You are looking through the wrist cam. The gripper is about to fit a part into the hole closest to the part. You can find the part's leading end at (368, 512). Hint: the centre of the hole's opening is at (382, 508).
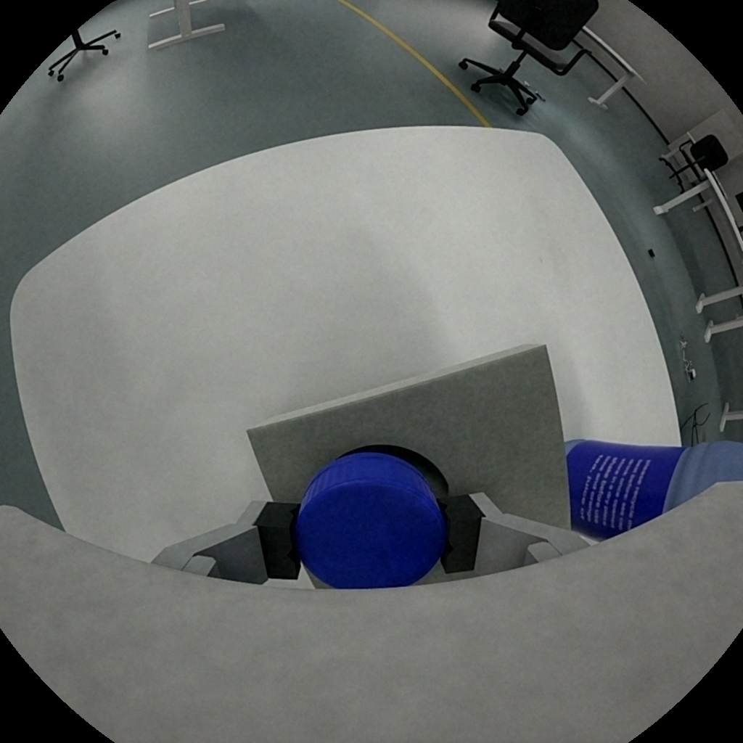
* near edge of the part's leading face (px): (380, 452)
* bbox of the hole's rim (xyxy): [316, 444, 452, 560]
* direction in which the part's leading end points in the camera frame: [-0.03, -0.08, 1.00]
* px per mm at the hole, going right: 3.1
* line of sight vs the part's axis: 30 degrees
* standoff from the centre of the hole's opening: 6.2 mm
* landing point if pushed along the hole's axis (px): (371, 502)
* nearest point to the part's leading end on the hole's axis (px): (381, 518)
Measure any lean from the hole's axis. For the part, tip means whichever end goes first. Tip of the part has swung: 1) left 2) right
1
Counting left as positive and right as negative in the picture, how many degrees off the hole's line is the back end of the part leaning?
-8°
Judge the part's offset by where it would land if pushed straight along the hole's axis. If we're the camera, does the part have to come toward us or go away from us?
away from us
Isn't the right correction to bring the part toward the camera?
No
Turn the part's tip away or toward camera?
toward
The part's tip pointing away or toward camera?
away
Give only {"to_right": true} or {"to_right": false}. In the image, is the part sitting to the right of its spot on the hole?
{"to_right": false}
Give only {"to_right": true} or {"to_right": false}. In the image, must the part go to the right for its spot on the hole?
{"to_right": true}
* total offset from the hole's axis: 4.2 mm
